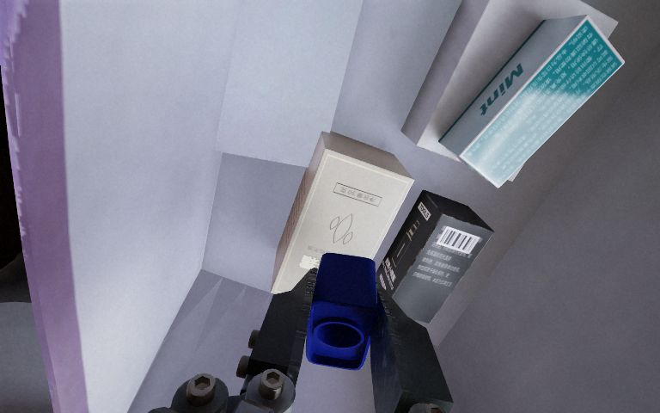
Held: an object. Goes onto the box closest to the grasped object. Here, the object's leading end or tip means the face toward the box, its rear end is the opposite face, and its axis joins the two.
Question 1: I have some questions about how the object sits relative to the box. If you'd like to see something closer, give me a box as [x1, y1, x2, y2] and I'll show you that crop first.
[190, 50, 500, 360]
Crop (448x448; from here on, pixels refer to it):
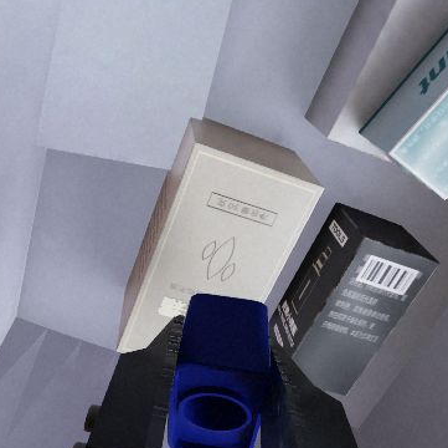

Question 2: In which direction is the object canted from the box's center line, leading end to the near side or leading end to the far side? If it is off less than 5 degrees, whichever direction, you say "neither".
Near side

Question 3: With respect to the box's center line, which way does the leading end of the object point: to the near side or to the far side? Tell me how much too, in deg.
10 degrees to the near side

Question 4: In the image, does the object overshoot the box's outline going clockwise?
No.

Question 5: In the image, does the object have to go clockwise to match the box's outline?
Yes.

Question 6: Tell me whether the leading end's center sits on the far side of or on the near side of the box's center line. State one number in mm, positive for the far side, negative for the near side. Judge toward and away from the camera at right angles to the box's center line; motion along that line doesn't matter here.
0.2

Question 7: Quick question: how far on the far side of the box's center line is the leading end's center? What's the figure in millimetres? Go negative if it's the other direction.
0.2

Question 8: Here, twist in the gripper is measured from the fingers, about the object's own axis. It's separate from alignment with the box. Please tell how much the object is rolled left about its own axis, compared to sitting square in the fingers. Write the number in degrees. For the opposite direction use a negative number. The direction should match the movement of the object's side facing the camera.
7

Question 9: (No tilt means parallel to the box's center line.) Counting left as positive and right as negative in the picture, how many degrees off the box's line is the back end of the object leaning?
13°
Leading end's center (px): (222,343)
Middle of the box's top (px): (212,276)
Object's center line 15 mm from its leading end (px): (217,386)
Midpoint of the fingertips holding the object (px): (221,331)
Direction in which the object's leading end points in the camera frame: [0.13, -0.62, 0.77]
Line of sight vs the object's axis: 53 degrees
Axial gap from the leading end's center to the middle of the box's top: 37.6 mm
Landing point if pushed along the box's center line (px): (212,277)
